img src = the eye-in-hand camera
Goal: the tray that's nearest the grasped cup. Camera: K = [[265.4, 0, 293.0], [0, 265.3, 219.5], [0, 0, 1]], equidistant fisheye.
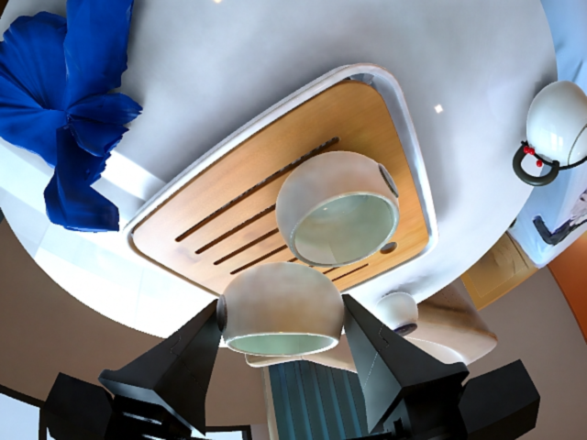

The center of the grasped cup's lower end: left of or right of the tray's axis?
left
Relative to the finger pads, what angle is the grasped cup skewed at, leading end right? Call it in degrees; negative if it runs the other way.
0
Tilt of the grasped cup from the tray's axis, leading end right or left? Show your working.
Leading end at [280, 277]
30 mm back along its center line: [281, 328]
If it were straight, that would be at [288, 326]
The difference has a component of 6.9 px left
At about 1.94 px/mm, that's 6.9 / 1.94 = 3.6 mm
Its back end leans asin(3.6 / 30) = 7° that way, so its leading end points right
=> right
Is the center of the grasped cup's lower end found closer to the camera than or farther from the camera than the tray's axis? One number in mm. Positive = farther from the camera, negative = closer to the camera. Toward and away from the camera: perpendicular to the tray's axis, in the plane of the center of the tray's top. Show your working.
Leading end at [280, 277], tray at [301, 247]
Gap along the axis ≈ 40.4 mm
Pushed straight on, it lands at [272, 225]
Its miss has a component of 27.1 px closer to the camera
Scale that way ≈ 0.89 px/mm
Offset = 27.1 / 0.89 = 30.4 mm
=> -30.4
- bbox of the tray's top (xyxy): [122, 66, 431, 318]
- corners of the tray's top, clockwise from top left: [122, 241], [369, 66], [431, 247], [272, 318]
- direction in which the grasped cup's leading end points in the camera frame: [-0.04, -0.77, 0.63]
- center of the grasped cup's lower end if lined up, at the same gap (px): [312, 295]
